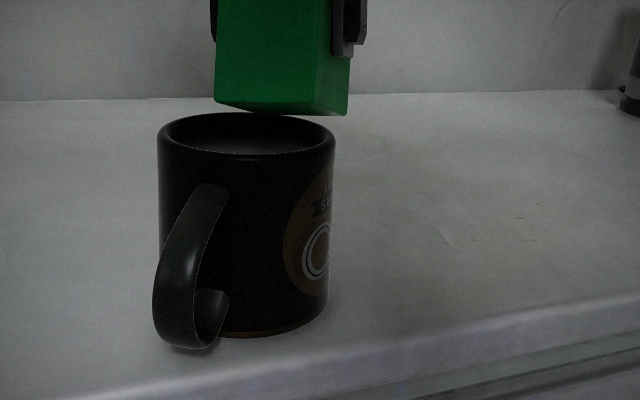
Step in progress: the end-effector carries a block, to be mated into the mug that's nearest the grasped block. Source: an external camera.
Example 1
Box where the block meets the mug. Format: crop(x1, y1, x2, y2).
crop(100, 0, 480, 380)
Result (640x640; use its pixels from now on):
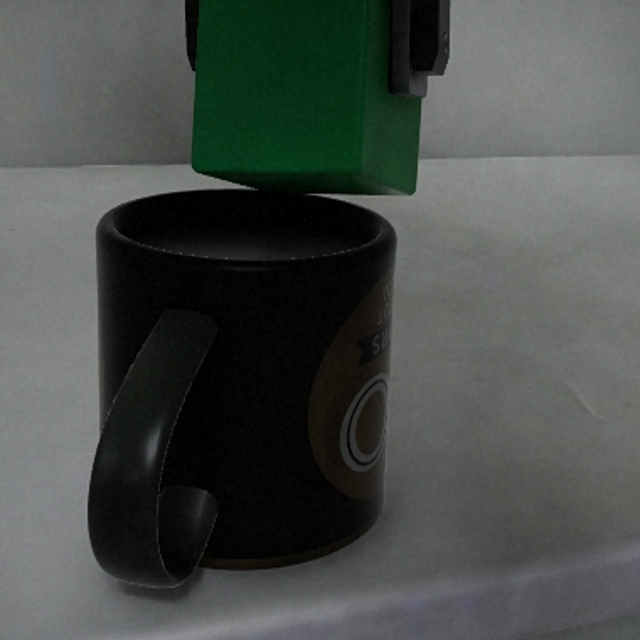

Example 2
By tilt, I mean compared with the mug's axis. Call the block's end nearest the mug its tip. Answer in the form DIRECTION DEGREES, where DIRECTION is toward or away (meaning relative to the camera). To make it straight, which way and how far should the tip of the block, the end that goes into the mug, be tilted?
away 19

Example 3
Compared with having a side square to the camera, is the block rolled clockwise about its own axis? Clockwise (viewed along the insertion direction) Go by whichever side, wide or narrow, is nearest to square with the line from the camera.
Yes

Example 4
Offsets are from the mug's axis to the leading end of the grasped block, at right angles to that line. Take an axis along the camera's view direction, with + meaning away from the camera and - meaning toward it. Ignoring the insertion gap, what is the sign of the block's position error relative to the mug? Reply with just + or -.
-

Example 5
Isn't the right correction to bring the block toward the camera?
No

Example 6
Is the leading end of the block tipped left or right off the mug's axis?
Left

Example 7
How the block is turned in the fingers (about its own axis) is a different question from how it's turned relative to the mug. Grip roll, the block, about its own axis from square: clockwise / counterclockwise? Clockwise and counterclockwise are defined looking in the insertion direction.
Clockwise

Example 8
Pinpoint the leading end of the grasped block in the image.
(308,185)

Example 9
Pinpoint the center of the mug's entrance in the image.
(249,220)

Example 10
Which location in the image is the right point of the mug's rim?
(381,224)

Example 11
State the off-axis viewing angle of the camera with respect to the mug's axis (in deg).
75 degrees

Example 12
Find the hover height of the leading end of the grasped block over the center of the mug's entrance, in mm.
12.3 mm

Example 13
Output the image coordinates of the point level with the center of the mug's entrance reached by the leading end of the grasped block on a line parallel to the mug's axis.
(307,226)

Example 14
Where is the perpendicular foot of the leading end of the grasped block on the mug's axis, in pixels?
(249,178)

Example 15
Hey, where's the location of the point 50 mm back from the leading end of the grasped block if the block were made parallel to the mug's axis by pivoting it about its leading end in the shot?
(314,1)

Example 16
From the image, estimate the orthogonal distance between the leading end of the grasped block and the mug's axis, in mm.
17.6 mm
